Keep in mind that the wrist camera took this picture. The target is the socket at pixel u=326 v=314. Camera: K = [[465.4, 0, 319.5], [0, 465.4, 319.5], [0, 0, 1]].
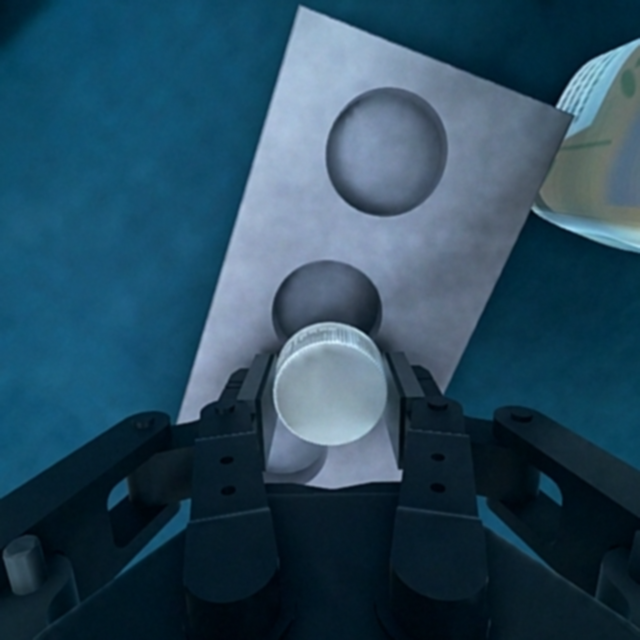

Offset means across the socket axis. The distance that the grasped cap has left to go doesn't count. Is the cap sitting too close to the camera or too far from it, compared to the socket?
Too far
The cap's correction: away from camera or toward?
Toward the camera.
